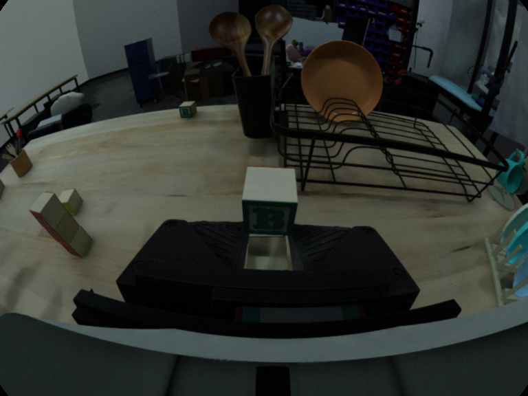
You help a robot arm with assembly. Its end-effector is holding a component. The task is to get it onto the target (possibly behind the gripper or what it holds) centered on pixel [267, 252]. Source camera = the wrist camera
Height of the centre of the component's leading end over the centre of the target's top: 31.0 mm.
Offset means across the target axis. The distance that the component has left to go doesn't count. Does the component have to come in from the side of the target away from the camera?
Yes
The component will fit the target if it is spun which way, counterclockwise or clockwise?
counterclockwise
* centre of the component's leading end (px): (268, 216)
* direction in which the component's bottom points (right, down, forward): [-0.02, 0.71, 0.71]
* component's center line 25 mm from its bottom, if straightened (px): (269, 188)
